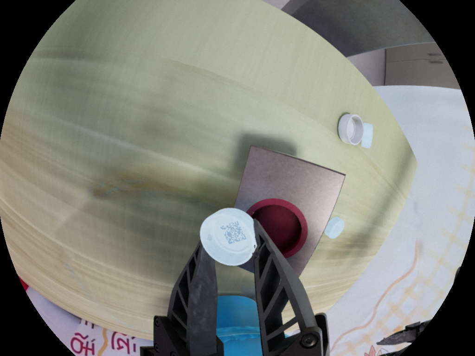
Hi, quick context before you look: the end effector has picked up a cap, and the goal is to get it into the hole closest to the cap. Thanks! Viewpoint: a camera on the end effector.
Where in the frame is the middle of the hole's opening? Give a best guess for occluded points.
(273, 231)

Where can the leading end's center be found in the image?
(233, 232)

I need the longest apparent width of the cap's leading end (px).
52 px

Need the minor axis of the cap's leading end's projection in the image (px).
44 px

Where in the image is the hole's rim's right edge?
(301, 233)

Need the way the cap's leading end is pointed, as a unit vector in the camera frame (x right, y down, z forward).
[0.35, -0.11, 0.93]

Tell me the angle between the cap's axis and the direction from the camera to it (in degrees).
33.1°

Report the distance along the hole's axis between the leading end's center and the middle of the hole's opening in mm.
13.6 mm

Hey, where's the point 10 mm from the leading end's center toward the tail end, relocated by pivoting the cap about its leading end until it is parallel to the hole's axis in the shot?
(226, 239)

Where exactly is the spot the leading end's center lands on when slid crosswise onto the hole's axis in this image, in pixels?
(269, 240)

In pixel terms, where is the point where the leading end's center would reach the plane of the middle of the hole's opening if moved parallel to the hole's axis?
(241, 224)

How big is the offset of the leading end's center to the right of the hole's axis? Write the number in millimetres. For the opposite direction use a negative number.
-22.1

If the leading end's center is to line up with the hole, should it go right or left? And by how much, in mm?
Right, 22.1 mm

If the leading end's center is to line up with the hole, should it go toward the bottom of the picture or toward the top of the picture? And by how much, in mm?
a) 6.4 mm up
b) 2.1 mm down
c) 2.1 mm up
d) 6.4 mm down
b

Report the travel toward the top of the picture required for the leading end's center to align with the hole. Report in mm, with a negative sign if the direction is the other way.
-2.1
